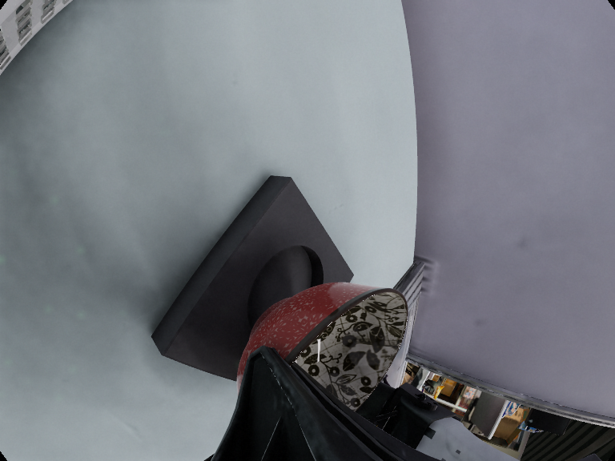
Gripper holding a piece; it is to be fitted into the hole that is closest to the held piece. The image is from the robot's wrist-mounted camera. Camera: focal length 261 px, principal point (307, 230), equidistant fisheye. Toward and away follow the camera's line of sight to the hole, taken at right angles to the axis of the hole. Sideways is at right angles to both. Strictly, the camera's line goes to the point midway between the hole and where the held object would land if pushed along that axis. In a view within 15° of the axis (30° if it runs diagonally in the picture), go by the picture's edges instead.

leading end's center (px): (282, 330)
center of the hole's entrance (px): (290, 295)
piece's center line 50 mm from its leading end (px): (335, 375)
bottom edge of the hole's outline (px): (263, 339)
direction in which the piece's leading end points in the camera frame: [-0.64, -0.28, 0.71]
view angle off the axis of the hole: 51.0°
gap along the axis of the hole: 10.6 mm
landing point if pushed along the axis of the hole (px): (272, 323)
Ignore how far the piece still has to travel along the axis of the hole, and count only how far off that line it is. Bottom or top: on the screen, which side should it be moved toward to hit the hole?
top
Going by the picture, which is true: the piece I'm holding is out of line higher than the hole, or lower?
lower
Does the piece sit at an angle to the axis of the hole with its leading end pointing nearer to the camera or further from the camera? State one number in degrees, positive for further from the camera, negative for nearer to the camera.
2.2
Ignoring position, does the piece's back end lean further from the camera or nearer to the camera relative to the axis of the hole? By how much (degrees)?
nearer, 2.2°
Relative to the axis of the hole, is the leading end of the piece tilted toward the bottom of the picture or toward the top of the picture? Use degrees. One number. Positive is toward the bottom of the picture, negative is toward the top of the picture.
-7.5
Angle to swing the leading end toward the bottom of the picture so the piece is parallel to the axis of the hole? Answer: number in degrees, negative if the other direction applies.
7.5
